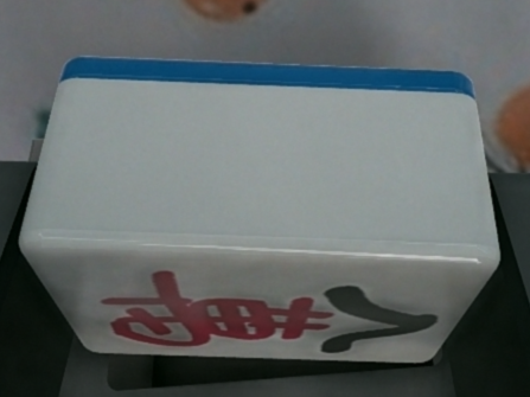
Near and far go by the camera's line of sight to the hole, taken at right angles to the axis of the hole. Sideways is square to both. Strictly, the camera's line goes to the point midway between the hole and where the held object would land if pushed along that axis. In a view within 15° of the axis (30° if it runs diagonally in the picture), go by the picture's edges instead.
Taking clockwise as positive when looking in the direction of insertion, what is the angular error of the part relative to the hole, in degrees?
3.4°

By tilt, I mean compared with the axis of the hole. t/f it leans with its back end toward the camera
true

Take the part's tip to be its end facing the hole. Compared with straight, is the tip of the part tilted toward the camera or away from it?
The tip is tilted 4.9° away from the camera.

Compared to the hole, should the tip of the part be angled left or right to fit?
Right.

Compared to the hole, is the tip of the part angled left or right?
Left.

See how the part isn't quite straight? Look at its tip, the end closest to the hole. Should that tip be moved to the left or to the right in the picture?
Right
